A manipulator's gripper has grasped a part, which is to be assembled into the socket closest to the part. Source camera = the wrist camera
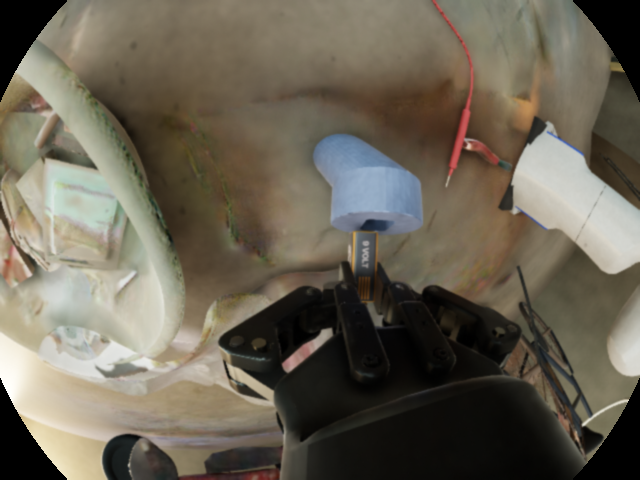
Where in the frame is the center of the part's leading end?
(362, 232)
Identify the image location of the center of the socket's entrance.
(376, 225)
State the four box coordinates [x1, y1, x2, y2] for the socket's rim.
[359, 218, 397, 231]
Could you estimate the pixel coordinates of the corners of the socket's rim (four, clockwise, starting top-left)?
(367, 218), (397, 221), (384, 231), (359, 229)
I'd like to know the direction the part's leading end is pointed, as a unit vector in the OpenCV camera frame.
[0.04, -1.00, 0.04]
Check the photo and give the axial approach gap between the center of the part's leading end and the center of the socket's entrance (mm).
3 mm
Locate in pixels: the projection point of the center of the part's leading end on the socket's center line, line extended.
(376, 230)
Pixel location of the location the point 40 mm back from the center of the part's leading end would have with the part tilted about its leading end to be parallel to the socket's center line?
(360, 292)
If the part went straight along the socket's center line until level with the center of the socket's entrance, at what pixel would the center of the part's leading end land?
(362, 228)
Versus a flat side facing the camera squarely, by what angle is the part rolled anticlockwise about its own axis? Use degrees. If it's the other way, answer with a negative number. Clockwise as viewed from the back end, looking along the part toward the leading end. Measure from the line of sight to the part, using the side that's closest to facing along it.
-10
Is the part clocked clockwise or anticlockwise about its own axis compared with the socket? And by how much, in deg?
0°
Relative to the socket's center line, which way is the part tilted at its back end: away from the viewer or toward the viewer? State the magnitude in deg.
away, 8°
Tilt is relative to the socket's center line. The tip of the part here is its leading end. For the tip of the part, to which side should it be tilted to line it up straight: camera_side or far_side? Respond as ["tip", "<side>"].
["tip", "far_side"]
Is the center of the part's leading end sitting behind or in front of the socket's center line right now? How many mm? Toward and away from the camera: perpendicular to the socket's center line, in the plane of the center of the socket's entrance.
Hard to tell from this view: probably between 6 mm behind and 17 mm behind. A closer look or another angle would help.
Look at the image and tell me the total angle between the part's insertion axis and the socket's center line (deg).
8°
